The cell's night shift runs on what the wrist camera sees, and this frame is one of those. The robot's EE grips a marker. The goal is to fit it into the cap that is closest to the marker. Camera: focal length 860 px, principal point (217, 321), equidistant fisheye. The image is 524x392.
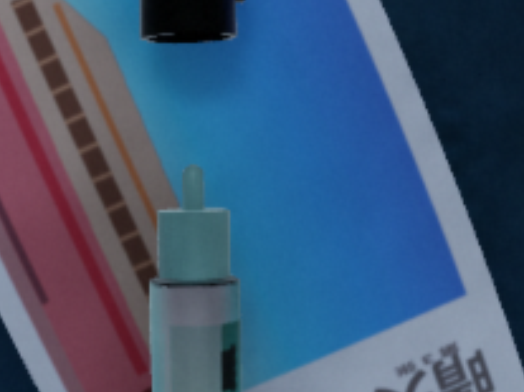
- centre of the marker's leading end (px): (193, 164)
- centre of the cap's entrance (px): (188, 38)
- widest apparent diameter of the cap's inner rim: 83 px
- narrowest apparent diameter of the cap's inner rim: 9 px
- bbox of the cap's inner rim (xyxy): [147, 32, 230, 42]
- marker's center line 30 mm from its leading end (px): (195, 336)
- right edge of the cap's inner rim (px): (230, 36)
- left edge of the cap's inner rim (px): (147, 39)
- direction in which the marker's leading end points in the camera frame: [-0.01, -0.98, -0.18]
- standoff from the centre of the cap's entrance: 2.16 cm
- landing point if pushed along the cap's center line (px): (189, 39)
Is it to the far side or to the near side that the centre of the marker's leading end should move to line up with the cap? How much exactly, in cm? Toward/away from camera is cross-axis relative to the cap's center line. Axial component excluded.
Hard to tell from this view: probably between 0.40 cm to the near side and 1.10 cm to the far side. I'd look again from closer, or from another side.
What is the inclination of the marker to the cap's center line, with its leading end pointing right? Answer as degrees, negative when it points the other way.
1
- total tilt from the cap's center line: 2°
